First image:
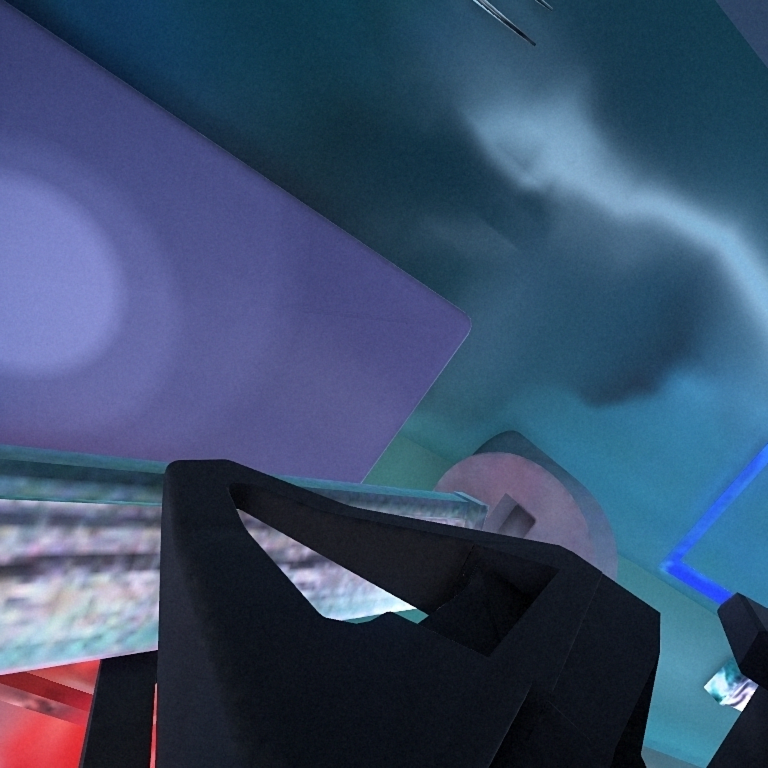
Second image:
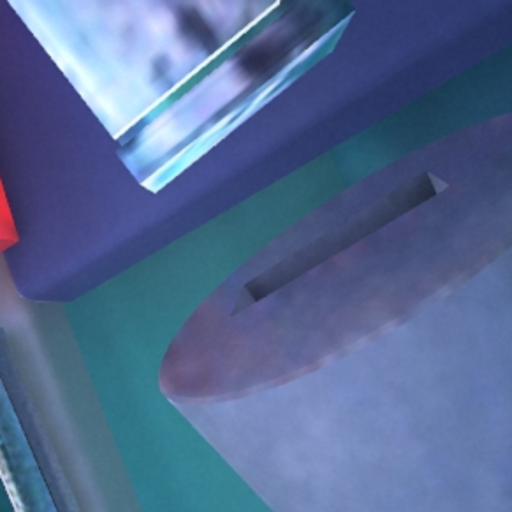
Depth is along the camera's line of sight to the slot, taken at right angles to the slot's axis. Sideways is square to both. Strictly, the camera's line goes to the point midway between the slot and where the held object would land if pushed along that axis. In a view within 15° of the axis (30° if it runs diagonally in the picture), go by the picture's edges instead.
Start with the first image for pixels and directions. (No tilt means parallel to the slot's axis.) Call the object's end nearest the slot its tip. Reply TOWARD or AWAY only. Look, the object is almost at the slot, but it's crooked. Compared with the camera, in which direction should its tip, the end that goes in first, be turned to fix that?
AWAY

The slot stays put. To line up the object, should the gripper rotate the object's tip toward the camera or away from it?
Rotate the tip 5.7° away from the camera.

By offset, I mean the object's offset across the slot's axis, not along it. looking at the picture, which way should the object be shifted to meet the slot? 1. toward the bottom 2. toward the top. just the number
2

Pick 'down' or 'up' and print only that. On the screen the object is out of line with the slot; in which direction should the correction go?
up

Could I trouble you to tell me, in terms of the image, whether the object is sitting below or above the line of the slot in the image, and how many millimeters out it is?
Below, 1 mm

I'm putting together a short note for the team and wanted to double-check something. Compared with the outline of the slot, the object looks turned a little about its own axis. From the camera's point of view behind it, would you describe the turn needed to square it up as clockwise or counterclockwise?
Clockwise

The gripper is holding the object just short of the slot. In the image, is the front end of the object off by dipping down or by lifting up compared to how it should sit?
down

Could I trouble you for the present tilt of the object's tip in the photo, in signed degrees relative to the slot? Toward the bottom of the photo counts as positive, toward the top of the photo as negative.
+2.1°

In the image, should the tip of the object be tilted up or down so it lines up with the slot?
up
